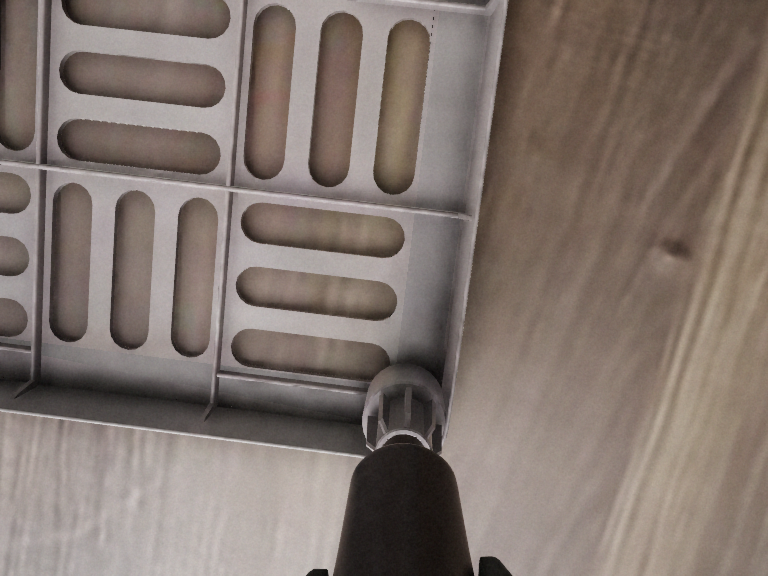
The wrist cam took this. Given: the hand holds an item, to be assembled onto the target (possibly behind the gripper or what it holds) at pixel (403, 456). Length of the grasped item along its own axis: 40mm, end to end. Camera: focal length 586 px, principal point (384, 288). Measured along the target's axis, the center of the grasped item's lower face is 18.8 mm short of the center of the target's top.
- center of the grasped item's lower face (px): (403, 484)
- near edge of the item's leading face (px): (404, 439)
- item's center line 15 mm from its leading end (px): (403, 537)
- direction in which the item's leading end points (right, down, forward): [0.03, -0.36, 0.93]
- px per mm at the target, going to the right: 4.1
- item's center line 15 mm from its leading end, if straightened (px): (403, 522)
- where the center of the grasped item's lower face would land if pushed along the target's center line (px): (404, 447)

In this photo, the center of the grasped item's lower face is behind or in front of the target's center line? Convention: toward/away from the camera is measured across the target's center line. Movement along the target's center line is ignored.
in front

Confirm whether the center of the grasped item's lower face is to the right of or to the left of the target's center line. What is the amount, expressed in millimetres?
0.2 mm right

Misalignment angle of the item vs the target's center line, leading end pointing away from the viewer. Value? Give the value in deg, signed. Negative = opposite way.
-13
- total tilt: 13 degrees
